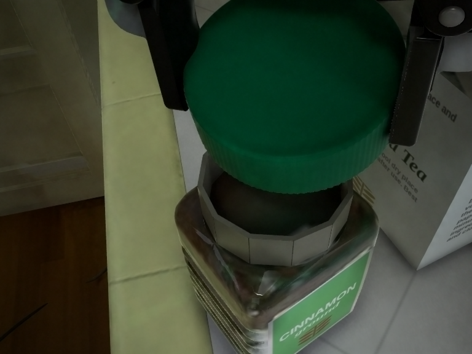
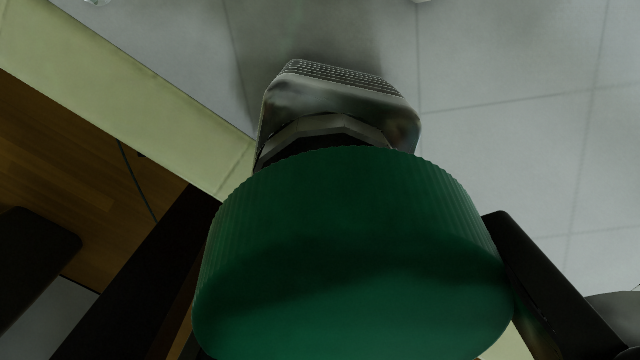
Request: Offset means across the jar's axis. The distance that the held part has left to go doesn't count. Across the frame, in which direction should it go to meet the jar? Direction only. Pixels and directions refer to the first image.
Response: left
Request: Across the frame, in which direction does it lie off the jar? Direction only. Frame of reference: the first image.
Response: right
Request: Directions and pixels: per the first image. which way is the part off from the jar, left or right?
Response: right
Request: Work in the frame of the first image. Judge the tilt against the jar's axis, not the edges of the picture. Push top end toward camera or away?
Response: away
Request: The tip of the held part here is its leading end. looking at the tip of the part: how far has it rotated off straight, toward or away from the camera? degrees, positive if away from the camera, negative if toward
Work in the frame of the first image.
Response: +13°
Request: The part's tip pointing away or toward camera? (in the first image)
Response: away
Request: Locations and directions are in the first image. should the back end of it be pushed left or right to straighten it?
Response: right
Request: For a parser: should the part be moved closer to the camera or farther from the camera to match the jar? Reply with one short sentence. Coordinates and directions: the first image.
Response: It should be moved closer to the camera.
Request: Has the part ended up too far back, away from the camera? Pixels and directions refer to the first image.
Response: Yes
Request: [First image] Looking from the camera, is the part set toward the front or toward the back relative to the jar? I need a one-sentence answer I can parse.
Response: It is set toward the back.
